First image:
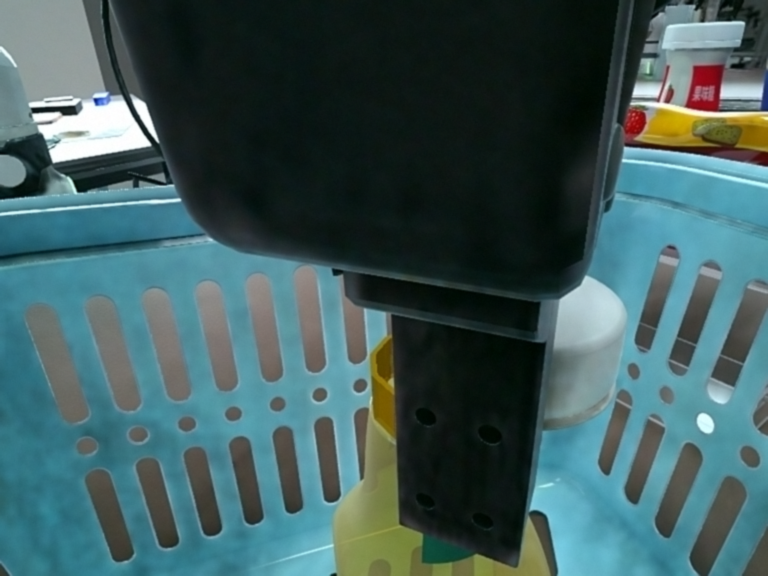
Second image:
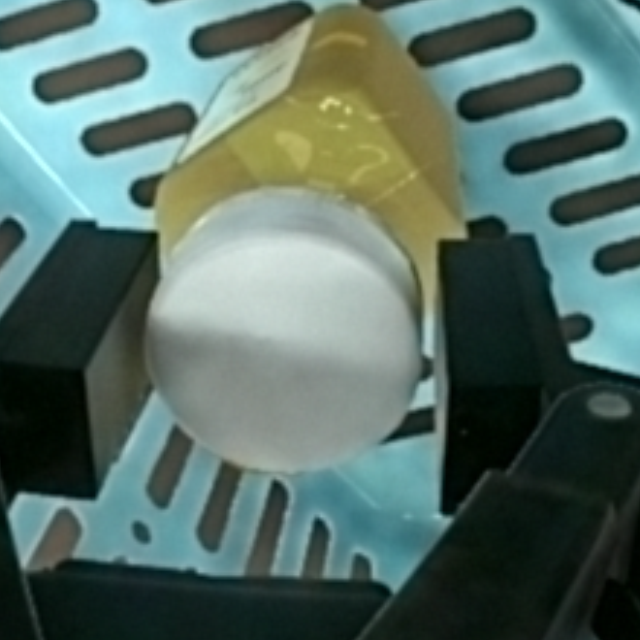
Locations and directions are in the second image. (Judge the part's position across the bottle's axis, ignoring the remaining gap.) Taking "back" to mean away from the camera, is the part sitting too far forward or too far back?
too far forward
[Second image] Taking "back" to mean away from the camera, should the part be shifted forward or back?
back
